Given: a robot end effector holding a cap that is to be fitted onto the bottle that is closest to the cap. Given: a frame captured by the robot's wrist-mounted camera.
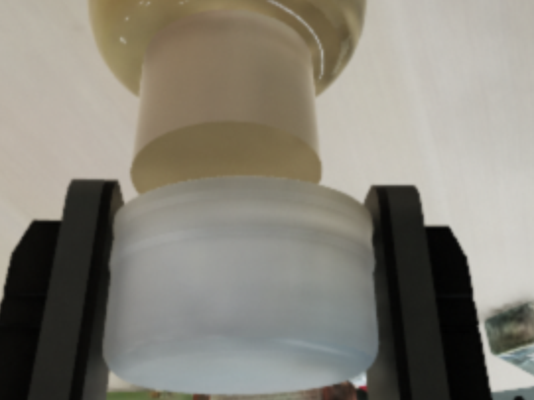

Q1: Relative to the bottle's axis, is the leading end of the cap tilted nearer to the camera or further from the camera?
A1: Nearer

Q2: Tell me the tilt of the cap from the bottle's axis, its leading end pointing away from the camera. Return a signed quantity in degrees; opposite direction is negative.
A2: -8

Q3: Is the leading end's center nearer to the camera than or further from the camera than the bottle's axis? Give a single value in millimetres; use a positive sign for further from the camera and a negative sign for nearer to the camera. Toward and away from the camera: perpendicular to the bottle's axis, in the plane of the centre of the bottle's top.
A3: -10.0

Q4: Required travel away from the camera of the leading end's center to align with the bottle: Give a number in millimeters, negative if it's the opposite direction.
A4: 10.0
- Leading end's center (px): (243, 227)
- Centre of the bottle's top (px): (227, 176)
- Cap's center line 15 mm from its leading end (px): (242, 327)
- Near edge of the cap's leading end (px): (245, 174)
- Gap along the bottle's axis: 15.3 mm
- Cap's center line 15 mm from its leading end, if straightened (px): (244, 323)
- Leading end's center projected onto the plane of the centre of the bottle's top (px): (243, 146)
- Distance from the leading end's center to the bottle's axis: 10.4 mm
